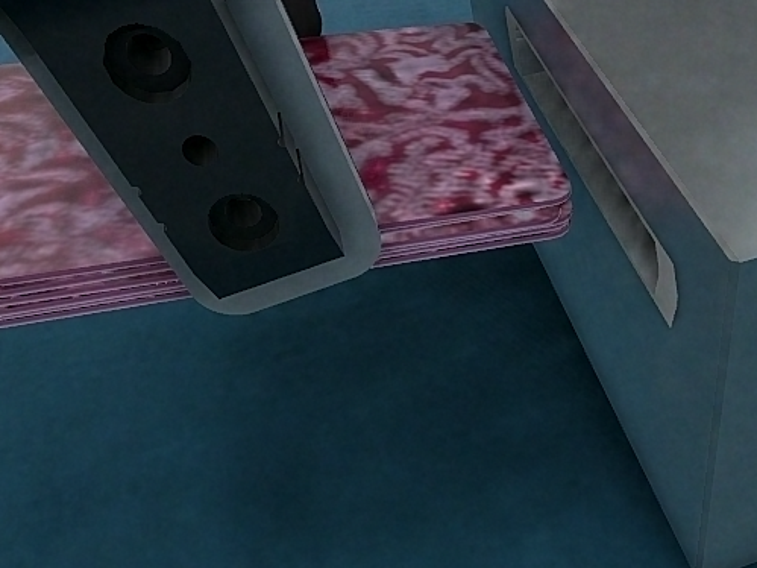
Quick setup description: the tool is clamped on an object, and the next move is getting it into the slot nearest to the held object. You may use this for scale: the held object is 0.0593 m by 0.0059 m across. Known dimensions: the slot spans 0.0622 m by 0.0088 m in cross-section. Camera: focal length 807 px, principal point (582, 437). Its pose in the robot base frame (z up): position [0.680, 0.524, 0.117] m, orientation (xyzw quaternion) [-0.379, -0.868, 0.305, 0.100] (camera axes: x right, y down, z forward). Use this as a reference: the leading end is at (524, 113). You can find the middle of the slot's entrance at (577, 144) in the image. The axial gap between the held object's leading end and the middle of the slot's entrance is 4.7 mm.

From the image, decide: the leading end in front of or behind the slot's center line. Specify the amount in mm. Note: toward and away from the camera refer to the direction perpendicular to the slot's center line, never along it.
Behind, 9.4 mm
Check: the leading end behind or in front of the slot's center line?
Behind
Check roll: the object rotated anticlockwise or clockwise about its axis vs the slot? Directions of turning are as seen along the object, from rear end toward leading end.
Anticlockwise
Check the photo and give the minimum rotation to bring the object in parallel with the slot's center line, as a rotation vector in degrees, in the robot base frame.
[3, 5, 1]
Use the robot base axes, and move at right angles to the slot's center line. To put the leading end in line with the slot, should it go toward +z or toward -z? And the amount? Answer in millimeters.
0.0 mm
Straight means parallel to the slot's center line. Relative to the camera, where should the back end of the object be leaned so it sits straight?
Away from the camera
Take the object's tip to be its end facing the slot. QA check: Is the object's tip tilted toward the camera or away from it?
The tip is tilted 2° away from the camera.
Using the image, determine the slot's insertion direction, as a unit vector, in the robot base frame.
[-0.89, 0.45, 0.00]
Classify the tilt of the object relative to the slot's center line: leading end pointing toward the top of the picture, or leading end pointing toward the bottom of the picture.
Down
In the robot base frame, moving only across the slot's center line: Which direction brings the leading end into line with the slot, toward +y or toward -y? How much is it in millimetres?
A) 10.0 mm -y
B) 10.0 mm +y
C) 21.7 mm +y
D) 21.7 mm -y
B
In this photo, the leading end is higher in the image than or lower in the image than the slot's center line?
Higher
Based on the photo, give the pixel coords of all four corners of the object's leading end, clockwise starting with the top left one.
(482, 22), (580, 190), (578, 229), (484, 57)
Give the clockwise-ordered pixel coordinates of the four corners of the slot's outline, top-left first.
(514, 22), (659, 248), (658, 302), (521, 73)
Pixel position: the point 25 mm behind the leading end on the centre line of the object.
(359, 134)
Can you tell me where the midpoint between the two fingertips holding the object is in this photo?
(270, 126)
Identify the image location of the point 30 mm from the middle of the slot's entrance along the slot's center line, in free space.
(375, 195)
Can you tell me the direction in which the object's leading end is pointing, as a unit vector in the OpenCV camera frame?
[0.95, -0.21, 0.23]
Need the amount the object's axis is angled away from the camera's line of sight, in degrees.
77°
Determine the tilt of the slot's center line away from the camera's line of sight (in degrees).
76°
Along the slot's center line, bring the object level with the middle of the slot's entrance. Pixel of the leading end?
(553, 106)
